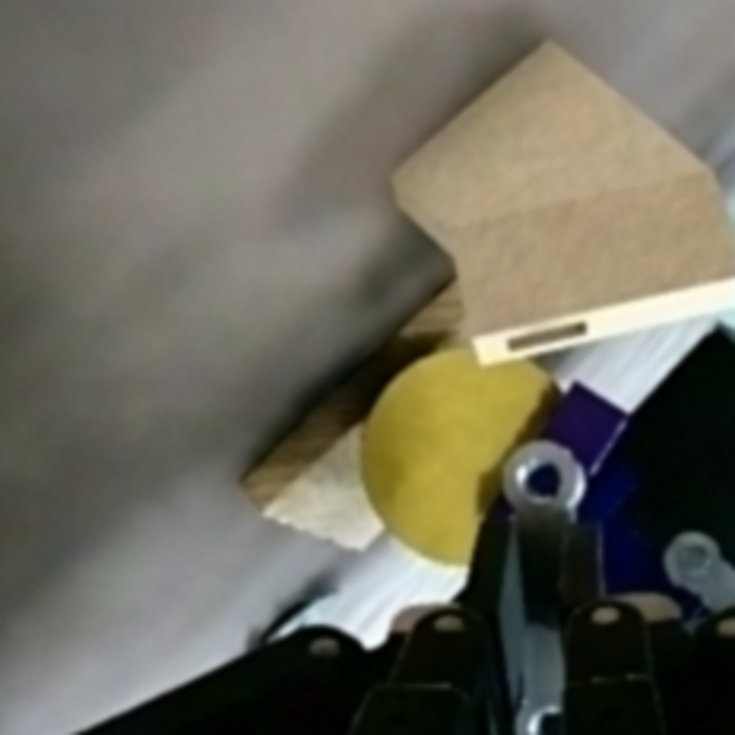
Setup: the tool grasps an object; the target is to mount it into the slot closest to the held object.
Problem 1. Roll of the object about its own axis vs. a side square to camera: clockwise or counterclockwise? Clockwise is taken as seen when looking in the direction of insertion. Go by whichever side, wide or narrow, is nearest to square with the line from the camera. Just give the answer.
counterclockwise
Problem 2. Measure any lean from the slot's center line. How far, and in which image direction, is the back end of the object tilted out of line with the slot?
11° to the left
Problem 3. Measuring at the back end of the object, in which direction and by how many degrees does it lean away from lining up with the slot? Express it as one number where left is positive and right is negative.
+11°
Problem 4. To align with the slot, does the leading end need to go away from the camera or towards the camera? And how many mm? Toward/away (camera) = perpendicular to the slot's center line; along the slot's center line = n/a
6 mm towards
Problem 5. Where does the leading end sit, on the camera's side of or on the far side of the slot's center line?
far side
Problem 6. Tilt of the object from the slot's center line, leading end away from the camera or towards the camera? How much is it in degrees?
9 degrees towards
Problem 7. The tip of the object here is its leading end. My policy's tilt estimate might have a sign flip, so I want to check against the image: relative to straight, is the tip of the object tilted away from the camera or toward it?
The tip is tilted toward the camera.
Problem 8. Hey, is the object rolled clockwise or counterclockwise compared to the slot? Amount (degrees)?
12 degrees counterclockwise
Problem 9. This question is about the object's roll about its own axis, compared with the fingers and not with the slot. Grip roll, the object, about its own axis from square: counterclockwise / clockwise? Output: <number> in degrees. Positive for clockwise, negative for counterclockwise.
-10
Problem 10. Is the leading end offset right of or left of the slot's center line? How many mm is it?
6 mm left
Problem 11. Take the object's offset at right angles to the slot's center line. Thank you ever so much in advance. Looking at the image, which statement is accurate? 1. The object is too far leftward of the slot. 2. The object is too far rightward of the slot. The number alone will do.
1
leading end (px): (541, 442)
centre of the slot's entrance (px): (547, 337)
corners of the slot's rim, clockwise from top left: (505, 339), (587, 320), (587, 335), (508, 353)
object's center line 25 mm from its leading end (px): (547, 563)
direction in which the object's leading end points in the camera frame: [-0.05, -0.96, 0.26]
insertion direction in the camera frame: [-0.24, -0.88, 0.41]
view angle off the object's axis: 82 degrees
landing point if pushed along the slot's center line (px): (520, 355)
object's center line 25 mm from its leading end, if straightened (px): (570, 558)
